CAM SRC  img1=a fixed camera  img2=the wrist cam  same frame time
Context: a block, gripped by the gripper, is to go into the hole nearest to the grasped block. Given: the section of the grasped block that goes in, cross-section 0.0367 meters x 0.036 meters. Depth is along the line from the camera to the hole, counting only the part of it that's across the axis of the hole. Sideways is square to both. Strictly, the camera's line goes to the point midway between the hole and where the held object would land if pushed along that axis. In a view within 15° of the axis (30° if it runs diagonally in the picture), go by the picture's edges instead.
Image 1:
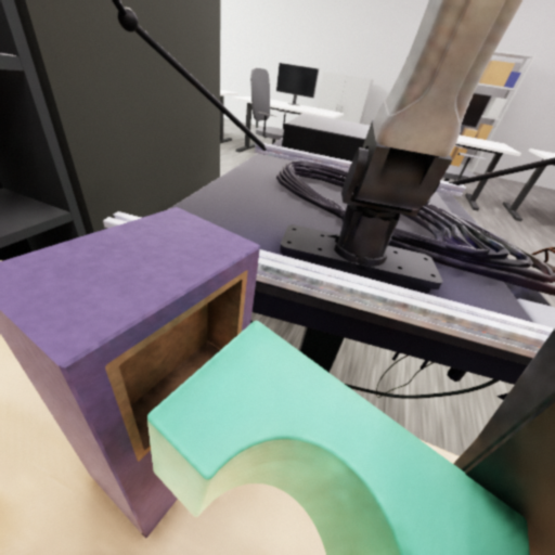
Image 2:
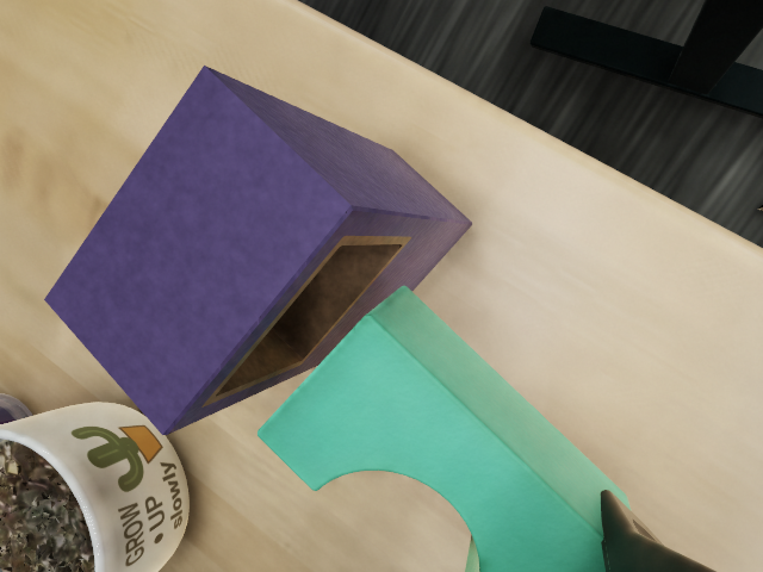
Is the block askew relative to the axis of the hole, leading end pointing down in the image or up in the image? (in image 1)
Up

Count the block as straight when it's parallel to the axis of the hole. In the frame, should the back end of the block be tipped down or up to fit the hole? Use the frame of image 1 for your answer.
up

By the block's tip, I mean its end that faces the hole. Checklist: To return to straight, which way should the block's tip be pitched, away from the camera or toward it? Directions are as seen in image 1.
The tip should be pitched 6° away from the camera.

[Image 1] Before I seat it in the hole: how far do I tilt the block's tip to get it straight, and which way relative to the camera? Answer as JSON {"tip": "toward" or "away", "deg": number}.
{"tip": "away", "deg": 6}

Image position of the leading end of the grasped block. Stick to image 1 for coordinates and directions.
x=205, y=392

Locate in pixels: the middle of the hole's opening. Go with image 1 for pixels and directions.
x=195, y=361

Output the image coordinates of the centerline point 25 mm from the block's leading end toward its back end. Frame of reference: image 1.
x=274, y=455

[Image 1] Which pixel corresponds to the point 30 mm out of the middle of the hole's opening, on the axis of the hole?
x=277, y=420

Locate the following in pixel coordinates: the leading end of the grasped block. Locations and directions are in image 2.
x=335, y=352

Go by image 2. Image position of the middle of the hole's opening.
x=318, y=313

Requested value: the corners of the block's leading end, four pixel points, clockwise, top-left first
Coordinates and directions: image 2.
x=366, y=312, x=404, y=283, x=312, y=381, x=253, y=434

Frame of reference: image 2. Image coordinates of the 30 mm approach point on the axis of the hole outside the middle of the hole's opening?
x=413, y=409

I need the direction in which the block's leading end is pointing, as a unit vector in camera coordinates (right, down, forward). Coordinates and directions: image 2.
[-0.72, -0.69, 0.06]

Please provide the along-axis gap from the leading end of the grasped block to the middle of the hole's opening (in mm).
8.5

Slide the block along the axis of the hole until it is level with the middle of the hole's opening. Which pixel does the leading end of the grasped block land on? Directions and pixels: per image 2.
x=310, y=326

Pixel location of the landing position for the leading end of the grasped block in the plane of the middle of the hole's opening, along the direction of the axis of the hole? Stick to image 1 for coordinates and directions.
x=183, y=376
